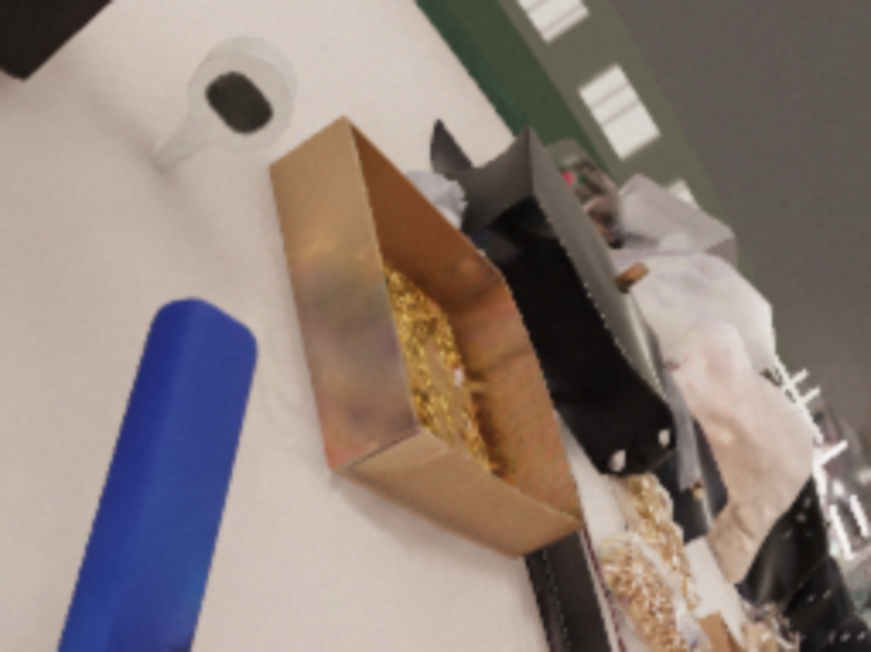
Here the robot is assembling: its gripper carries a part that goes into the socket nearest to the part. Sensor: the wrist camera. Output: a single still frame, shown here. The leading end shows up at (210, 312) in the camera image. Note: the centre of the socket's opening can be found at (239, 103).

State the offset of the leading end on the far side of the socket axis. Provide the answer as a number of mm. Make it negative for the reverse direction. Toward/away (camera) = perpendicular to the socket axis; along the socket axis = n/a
-7.2
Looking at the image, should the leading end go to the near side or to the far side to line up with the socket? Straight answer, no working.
far side
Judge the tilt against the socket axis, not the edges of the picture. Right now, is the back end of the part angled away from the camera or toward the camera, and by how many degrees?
Away from the camera, 27 degrees
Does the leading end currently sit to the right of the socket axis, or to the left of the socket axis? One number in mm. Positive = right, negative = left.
9.0
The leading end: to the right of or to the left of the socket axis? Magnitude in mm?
9.0 mm right
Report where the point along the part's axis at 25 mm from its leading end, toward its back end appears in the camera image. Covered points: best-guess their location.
(177, 443)
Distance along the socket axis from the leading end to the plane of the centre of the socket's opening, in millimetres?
Can't tell exactly at this size: roughly 106 to 133 mm. A closer look would settle it.
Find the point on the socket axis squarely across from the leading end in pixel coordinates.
(152, 326)
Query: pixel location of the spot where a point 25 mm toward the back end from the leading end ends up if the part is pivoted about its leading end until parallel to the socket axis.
(184, 403)
